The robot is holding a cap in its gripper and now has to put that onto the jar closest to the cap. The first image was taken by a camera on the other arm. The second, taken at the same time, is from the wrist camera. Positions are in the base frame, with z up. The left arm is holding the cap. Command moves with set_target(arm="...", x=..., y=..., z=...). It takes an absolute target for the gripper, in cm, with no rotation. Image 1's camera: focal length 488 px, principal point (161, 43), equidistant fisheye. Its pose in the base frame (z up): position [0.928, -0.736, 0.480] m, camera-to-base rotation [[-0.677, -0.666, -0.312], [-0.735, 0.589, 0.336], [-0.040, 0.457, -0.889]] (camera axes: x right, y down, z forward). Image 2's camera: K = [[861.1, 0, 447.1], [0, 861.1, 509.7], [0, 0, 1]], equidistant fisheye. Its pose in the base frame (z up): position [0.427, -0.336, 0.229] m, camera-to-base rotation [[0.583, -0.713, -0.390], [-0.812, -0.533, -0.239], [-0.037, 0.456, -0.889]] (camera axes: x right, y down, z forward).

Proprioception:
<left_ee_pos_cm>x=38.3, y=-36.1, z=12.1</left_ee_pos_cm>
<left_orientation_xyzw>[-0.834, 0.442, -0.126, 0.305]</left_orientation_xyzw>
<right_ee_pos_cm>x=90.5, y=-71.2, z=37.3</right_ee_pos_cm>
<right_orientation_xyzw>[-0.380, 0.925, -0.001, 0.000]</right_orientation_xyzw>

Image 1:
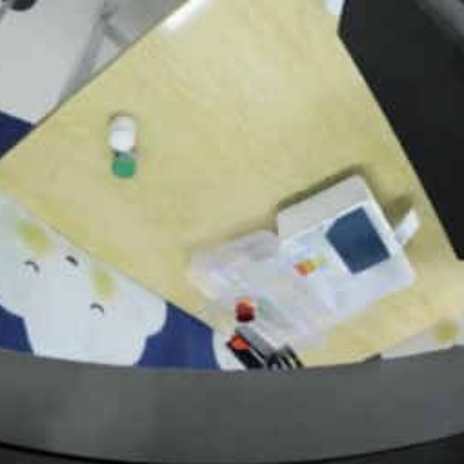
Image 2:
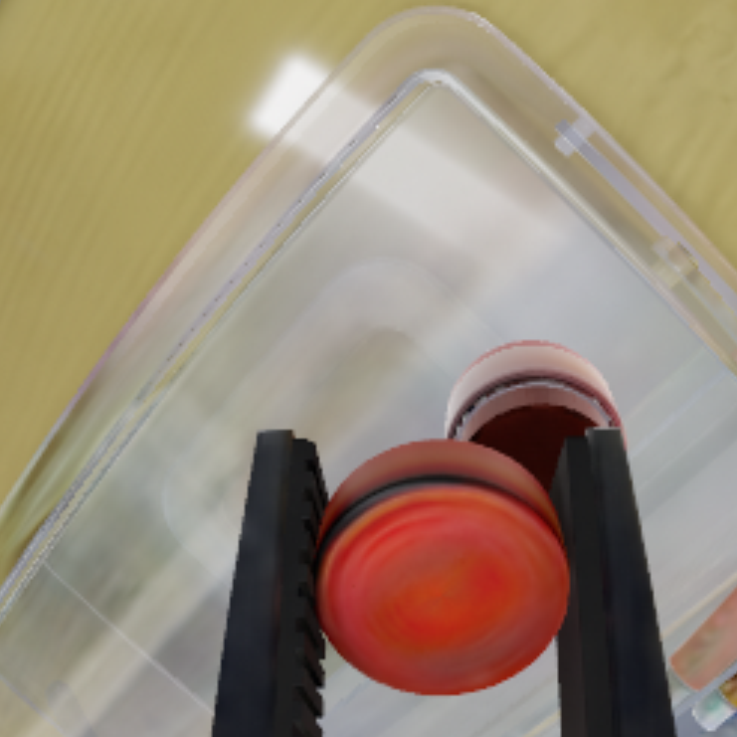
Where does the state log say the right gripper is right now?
x=90.5, y=-71.2, z=37.3
